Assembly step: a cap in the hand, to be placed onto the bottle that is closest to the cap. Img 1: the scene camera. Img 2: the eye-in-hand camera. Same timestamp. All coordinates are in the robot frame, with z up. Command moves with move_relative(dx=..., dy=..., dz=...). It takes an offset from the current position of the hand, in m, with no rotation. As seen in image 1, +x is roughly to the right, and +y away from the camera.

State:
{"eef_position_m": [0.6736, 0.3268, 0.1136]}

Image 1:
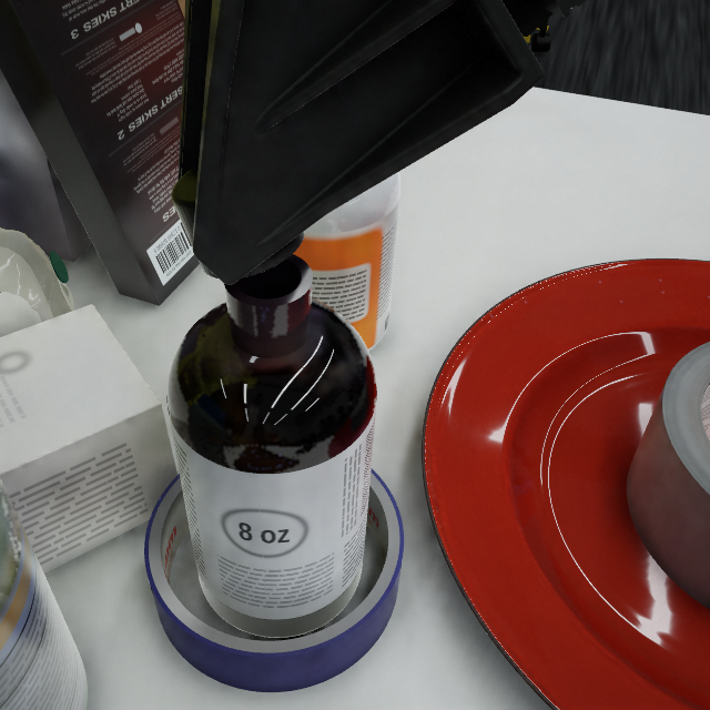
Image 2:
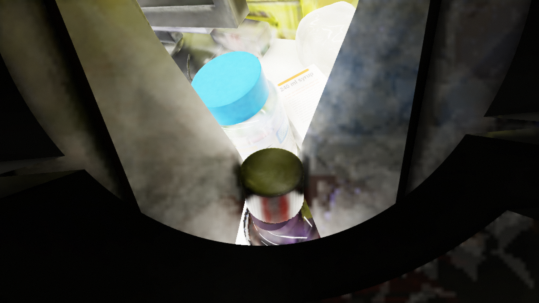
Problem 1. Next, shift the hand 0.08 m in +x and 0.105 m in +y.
move_relative(dx=0.0800, dy=0.1050, dz=0.0000)
